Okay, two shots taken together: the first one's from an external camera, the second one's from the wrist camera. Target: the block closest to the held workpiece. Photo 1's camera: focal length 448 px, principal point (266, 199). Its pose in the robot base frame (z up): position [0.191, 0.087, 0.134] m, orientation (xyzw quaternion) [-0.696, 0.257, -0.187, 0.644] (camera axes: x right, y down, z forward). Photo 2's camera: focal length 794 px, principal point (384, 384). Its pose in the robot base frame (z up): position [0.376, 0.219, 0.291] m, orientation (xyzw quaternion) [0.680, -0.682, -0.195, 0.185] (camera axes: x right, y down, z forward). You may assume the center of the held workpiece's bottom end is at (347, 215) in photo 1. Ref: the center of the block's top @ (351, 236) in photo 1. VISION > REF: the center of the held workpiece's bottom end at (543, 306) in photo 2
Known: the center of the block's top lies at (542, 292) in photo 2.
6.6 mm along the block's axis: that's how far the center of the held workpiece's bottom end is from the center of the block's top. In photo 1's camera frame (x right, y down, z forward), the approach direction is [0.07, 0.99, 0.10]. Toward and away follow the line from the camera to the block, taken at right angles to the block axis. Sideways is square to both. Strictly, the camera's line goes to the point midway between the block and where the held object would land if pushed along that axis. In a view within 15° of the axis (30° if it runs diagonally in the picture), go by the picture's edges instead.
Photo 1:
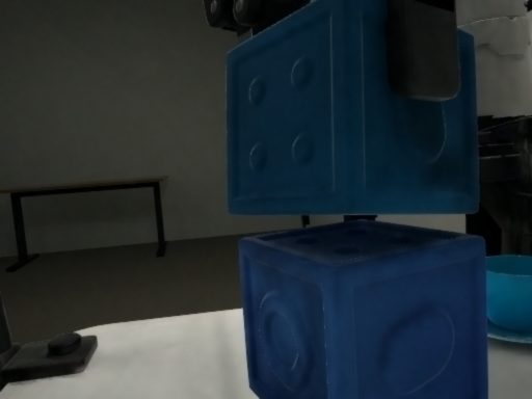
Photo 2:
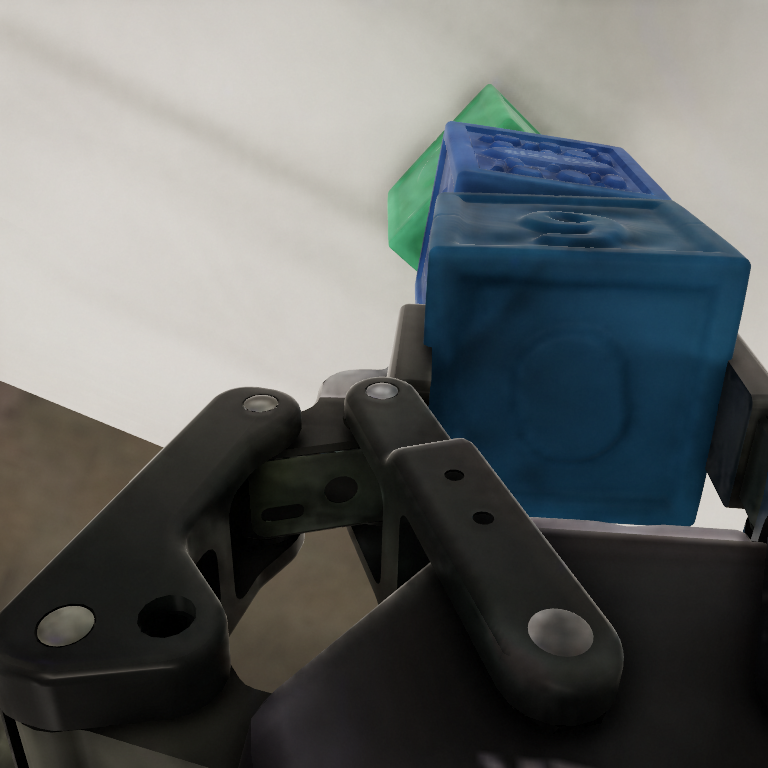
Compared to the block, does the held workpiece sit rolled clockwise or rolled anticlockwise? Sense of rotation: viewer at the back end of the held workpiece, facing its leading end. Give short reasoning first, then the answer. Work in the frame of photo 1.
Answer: Across its leading end, its midline runs from (291, 215) to (425, 214)
Matched to the block, that would run from (300, 215) to (415, 214)
So it's rolled about 8° anticlockwise
Answer: Anticlockwise
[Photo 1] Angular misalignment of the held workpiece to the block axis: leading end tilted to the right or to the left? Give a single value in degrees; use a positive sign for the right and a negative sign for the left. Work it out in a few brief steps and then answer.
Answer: Leading end at (347, 215)
50 mm back along its center line: (345, 54)
If it were straight, that would be at (338, 48)
The difference has a component of 6.3 px to the right
At about 3.36 px/mm, that's 6.3 / 3.36 = 1.9 mm
Its back end leans asin(1.9 / 50) = 2° that way, so its leading end points to the left
Answer: -2
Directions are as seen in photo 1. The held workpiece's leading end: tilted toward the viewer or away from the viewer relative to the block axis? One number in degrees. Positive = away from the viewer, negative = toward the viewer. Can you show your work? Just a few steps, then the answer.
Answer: Leading end at (347, 215)
50 mm back along its center line: (345, 54)
If it were straight, that would be at (338, 48)
The difference has a component of 5.0 px away from the viewer
At about 0.71 px/mm, that's 5.0 / 0.71 = 7.0 mm
Its back end leans asin(7.0 / 50) = 8° that way, so its leading end points toward the viewer
Answer: -8
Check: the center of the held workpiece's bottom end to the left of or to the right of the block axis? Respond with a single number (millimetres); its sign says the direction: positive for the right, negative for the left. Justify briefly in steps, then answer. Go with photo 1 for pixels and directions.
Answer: Leading end at (347, 215), block at (351, 236)
Gap along the axis ≈ 6.6 mm
Pushed straight on, it lands at (348, 236)
Its miss has a component of 2.9 px to the left
Scale that way ≈ 3.3 px/mm
Offset = 2.9 / 3.3 = 0.9 mm
Answer: -0.9
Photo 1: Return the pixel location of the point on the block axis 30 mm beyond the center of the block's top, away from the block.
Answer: (346, 138)
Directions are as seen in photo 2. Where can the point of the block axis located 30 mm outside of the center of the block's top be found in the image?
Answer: (563, 350)
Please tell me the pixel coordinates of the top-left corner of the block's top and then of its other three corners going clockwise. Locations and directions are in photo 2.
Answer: (458, 170), (682, 206), (613, 397), (417, 369)
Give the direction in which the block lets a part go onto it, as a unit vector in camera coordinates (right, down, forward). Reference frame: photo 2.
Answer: [0.01, -0.52, 0.86]
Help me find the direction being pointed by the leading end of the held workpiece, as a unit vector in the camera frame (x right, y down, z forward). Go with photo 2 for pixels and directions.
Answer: [0.08, -0.40, 0.91]
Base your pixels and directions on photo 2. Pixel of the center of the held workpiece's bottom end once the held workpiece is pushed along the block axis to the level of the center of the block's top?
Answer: (538, 294)
